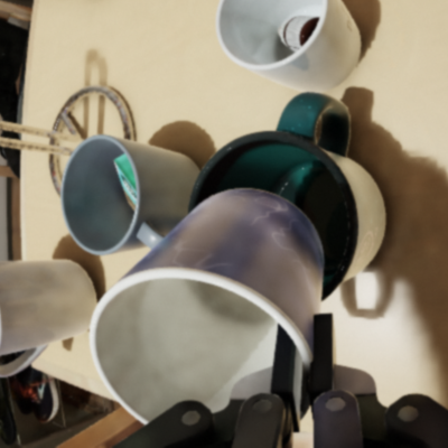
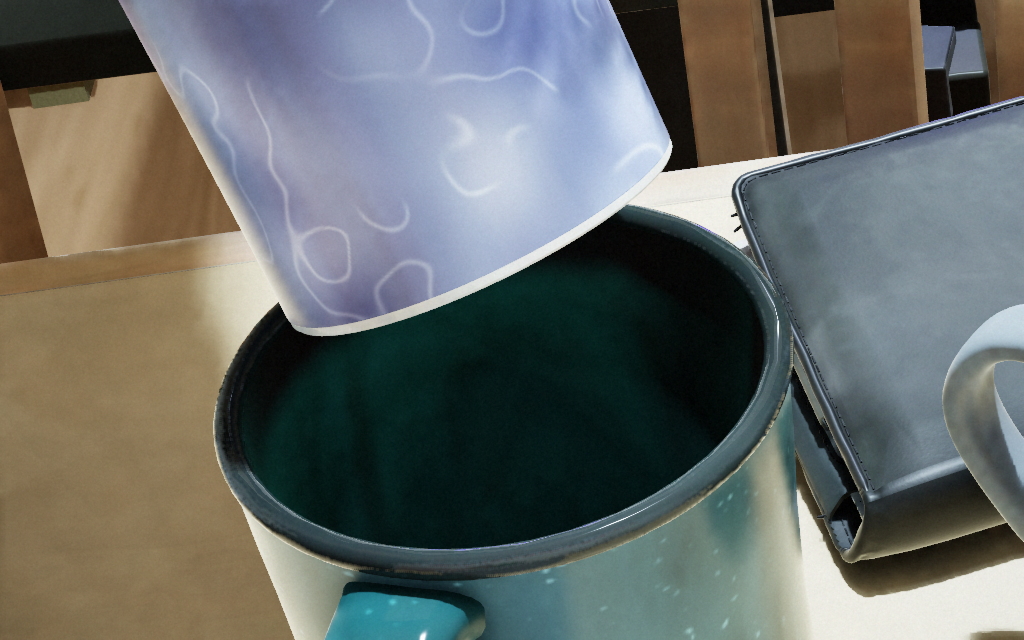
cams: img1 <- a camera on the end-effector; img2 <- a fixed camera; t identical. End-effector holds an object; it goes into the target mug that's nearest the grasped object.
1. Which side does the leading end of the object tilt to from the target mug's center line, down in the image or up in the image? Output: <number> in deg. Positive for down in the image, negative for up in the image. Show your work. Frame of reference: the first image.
Leading end at (249, 258)
50 mm back along its center line: (225, 309)
If it were straight, that would be at (189, 272)
The difference has a component of 41.6 px down in the image
At about 2.4 px/mm, that's 41.6 / 2.4 = 17.3 mm
Its tail end leans asin(17.3 / 50) = 20° that way, so its leading end points up in the image
Answer: -20
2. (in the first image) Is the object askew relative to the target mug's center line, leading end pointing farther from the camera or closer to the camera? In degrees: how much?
14 degrees farther
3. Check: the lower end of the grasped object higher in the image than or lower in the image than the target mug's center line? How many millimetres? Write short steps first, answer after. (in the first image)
Leading end at (249, 258), target mug at (263, 224)
Gap along the axis ≈ 17.3 mm
Pushed straight in, it lands at (265, 254)
Its miss has a component of 30.0 px down in the image
Scale that way ≈ 1.84 px/mm
Offset = 30.0 / 1.84 = 16.3 mm
Answer: 16.3 mm lower
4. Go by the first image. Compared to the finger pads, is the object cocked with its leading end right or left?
right
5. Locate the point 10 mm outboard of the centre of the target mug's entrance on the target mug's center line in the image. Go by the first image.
(254, 225)
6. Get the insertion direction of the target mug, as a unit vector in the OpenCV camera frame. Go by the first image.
[0.47, 0.14, 0.87]
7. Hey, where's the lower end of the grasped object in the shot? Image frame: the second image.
(481, 233)
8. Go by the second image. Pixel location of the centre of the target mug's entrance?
(497, 365)
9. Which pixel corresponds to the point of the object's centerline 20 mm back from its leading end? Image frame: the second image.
(433, 133)
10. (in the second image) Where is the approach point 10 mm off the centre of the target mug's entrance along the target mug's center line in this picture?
(487, 321)
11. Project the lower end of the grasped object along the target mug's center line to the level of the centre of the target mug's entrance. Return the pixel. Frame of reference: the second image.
(498, 309)
